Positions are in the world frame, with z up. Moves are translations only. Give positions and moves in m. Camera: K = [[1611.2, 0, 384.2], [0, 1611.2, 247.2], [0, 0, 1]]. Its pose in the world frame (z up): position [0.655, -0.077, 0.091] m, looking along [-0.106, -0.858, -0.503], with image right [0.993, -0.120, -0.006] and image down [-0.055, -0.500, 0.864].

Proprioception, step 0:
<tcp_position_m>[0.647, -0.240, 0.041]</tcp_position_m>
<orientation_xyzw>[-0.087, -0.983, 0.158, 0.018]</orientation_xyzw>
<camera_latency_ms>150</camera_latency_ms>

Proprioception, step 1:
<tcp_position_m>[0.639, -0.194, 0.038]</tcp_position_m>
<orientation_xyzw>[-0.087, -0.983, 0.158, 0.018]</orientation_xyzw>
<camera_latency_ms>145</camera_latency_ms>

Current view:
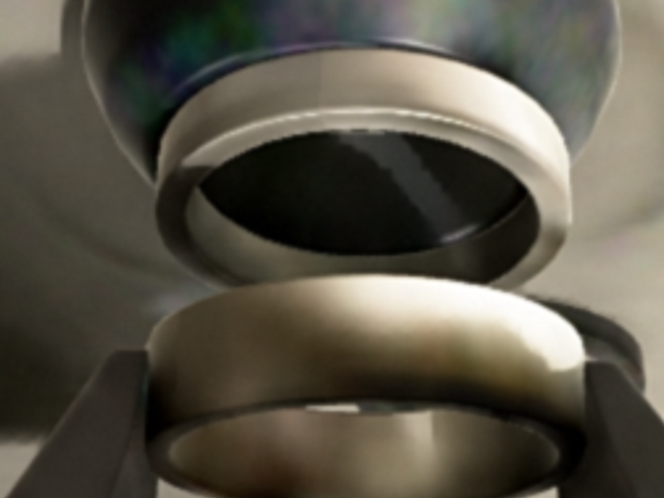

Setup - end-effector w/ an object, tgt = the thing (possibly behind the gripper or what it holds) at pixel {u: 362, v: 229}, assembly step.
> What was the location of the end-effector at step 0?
[0.647, -0.240, 0.041]
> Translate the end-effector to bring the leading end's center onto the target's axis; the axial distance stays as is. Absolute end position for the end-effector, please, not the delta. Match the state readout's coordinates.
[0.638, -0.197, 0.038]
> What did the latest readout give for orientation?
[-0.087, -0.983, 0.158, 0.018]
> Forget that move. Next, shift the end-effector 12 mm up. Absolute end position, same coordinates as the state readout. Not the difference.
[0.639, -0.194, 0.050]
